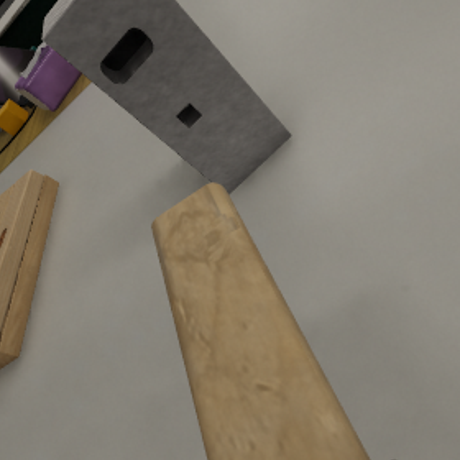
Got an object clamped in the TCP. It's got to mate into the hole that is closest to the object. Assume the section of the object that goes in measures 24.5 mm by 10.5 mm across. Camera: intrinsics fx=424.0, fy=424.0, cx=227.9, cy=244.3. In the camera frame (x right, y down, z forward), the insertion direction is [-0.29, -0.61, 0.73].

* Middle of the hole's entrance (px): (127, 57)
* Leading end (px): (190, 211)
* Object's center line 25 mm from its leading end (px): (210, 266)
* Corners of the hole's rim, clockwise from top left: (134, 22), (158, 46), (120, 89), (95, 67)
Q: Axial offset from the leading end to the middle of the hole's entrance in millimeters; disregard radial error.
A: Hard to tell from this far: roughly 119 to 144 mm. A closer look would help.
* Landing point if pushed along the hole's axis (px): (132, 69)
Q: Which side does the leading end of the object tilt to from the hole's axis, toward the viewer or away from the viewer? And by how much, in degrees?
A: 1° away
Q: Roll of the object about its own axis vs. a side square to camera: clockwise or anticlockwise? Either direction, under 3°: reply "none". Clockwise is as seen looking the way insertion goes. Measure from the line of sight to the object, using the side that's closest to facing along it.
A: Anticlockwise
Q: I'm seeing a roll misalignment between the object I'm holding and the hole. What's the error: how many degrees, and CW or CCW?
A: 12° CW
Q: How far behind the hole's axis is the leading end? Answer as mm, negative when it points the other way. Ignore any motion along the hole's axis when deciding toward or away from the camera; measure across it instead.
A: +6.7
